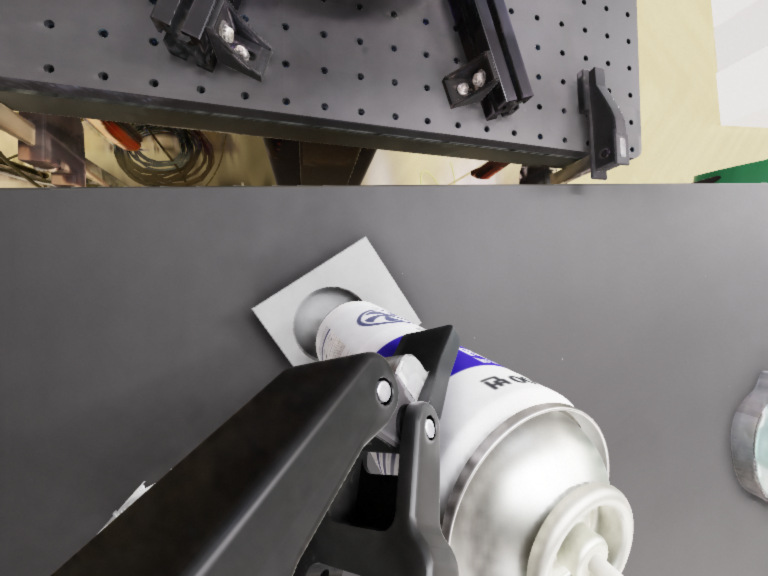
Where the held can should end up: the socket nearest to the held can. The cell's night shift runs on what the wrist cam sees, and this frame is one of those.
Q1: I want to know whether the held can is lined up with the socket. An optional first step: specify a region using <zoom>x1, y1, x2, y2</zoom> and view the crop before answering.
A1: <zoom>220, 116, 680, 576</zoom>
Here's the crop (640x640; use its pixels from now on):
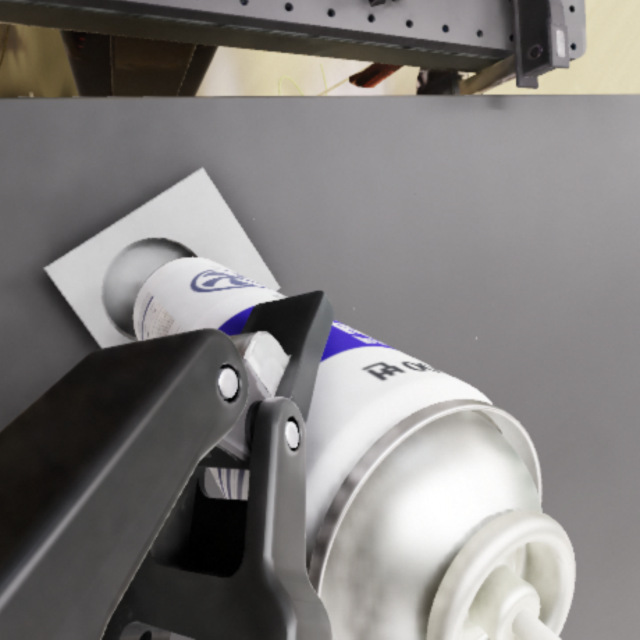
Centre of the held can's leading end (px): (186, 309)
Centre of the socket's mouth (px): (156, 291)
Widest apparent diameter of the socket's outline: 110 px
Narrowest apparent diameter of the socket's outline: 106 px
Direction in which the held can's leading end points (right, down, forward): [-0.38, -0.12, 0.92]
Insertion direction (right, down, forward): [-0.25, 0.02, 0.97]
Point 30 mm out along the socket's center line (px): (162, 296)
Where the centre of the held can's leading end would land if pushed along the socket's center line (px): (183, 306)
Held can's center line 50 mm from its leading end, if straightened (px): (204, 325)

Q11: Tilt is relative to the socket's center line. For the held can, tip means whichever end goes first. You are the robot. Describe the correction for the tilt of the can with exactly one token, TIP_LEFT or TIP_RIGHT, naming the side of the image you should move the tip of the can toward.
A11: TIP_RIGHT

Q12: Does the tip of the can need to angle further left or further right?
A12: Further right

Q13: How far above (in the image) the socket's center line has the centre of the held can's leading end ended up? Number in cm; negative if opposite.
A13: -0.93

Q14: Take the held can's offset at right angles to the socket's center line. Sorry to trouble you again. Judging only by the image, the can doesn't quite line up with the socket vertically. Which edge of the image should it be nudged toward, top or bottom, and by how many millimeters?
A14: Top, 9.3 mm

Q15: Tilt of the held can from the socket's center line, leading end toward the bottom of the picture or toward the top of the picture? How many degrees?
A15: Up, 8 deg

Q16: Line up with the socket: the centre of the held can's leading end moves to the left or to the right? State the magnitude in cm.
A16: Left, 1.51 cm

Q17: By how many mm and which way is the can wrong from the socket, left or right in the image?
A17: 15.1 mm right
